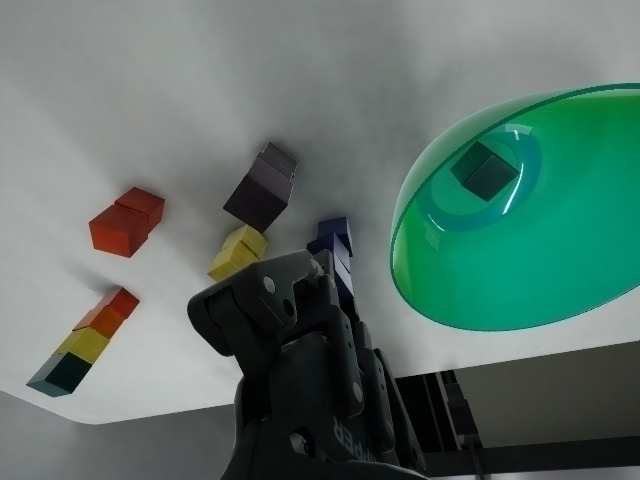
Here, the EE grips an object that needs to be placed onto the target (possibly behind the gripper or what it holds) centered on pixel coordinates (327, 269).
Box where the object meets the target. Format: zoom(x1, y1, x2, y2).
zoom(270, 200, 370, 300)
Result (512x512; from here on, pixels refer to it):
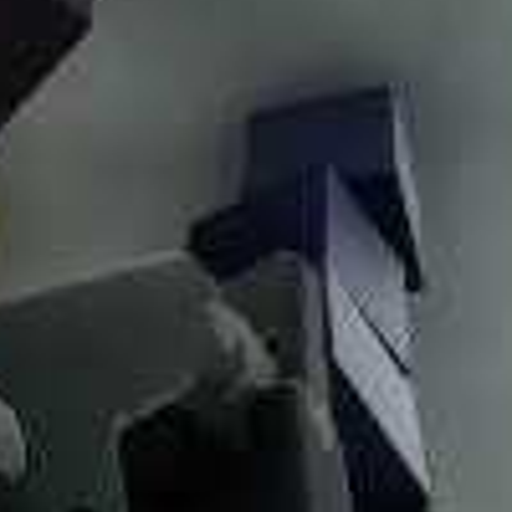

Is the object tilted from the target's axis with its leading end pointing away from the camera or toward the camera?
away

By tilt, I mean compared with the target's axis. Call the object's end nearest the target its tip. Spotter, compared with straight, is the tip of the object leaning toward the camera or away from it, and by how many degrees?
Away from the camera, 11°

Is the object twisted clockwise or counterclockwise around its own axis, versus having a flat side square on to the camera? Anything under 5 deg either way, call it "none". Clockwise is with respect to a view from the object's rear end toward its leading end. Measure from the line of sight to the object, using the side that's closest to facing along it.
counterclockwise

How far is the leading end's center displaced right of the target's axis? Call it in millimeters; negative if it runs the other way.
-0.4

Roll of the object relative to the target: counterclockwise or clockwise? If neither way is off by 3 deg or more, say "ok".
ok

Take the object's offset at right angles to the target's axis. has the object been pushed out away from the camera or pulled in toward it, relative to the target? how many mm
pulled in toward the camera, 4.7 mm

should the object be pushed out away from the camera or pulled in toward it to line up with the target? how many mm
pushed out away from the camera, 4.7 mm
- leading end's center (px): (290, 365)
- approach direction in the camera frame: [0.04, -0.60, 0.80]
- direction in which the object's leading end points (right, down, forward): [0.00, -0.44, 0.90]
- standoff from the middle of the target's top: 7.2 mm
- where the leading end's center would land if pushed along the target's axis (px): (291, 330)
